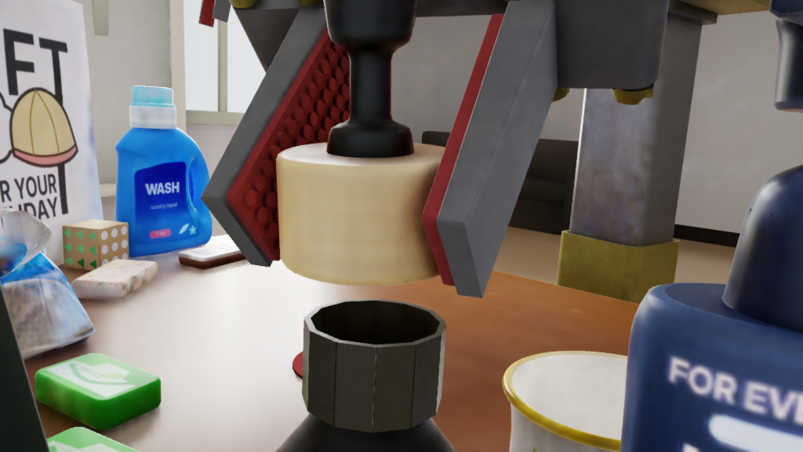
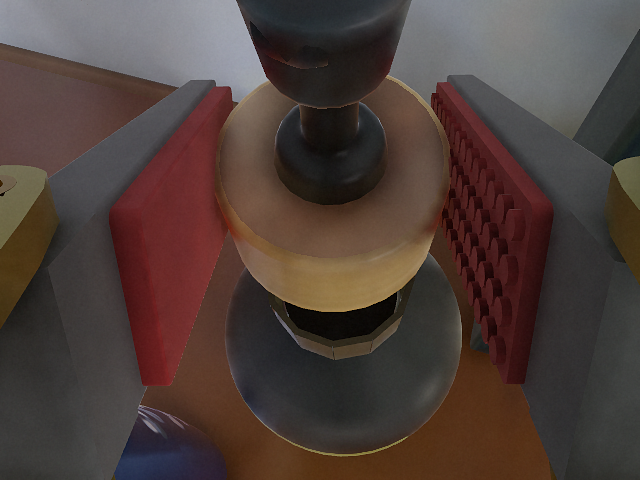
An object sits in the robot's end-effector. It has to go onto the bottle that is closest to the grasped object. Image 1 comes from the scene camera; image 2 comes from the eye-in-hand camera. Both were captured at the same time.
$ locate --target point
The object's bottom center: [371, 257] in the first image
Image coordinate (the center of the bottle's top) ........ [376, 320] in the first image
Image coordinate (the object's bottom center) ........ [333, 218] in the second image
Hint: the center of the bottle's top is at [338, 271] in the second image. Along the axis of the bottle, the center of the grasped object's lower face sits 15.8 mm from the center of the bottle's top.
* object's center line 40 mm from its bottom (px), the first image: [370, 58]
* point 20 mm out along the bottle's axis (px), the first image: [380, 232]
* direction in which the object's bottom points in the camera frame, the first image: [-0.01, 0.97, 0.26]
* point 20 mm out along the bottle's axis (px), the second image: [336, 240]
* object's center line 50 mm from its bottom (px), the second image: [325, 15]
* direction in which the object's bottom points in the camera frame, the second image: [0.04, 0.41, 0.91]
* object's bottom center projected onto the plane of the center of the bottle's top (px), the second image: [335, 245]
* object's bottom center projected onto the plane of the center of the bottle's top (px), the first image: [367, 328]
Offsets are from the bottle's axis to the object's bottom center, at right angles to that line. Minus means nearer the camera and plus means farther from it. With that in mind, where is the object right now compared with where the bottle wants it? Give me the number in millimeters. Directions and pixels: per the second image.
+6 mm
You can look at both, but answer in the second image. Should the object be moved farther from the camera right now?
No
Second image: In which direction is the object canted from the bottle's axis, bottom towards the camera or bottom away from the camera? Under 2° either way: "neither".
towards
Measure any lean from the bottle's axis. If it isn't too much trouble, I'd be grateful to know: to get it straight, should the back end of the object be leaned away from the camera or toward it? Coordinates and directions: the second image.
Toward
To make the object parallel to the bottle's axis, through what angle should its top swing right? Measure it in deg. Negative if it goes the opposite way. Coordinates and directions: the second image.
-1
